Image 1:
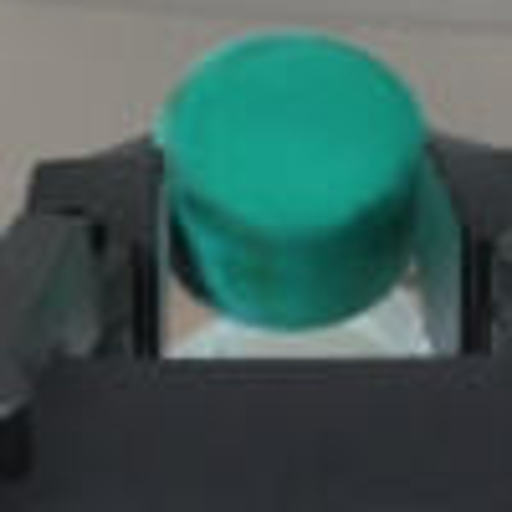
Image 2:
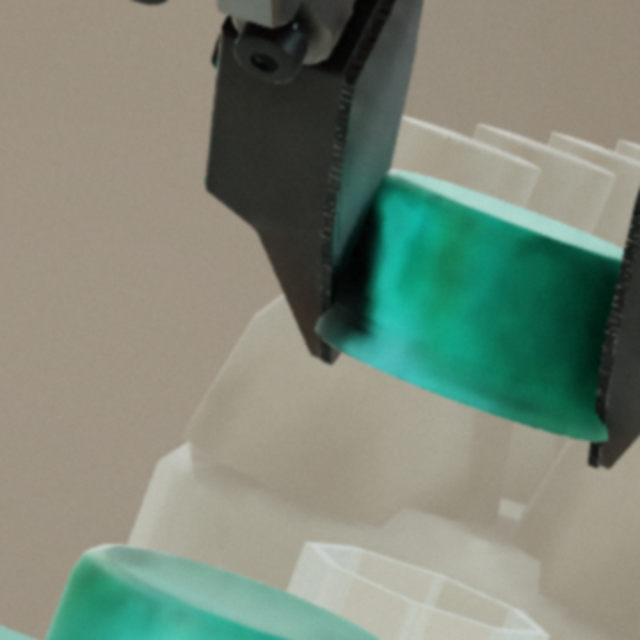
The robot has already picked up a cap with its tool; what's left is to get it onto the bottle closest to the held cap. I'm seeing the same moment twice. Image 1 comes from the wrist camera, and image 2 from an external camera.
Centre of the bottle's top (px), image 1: (319, 328)
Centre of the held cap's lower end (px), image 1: (288, 220)
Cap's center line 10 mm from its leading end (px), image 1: (290, 171)
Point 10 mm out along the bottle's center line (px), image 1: (323, 286)
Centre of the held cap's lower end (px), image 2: (460, 387)
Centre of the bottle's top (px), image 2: (427, 588)
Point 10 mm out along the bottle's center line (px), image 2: (463, 493)
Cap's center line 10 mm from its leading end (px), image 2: (496, 291)
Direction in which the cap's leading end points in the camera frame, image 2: [-0.34, 0.93, 0.13]
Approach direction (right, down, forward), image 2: [-0.35, 0.93, 0.14]
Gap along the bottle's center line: 19.1 mm
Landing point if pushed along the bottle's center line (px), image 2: (392, 568)
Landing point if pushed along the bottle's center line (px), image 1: (283, 305)
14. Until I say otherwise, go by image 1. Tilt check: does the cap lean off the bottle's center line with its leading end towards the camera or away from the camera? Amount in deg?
0°
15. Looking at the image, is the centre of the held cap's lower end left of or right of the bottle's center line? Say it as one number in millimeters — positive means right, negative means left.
-4.6
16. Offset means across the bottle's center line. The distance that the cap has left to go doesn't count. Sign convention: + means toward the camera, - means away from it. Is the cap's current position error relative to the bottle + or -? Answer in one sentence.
The error is -.
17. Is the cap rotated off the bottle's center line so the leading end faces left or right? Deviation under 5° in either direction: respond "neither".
neither
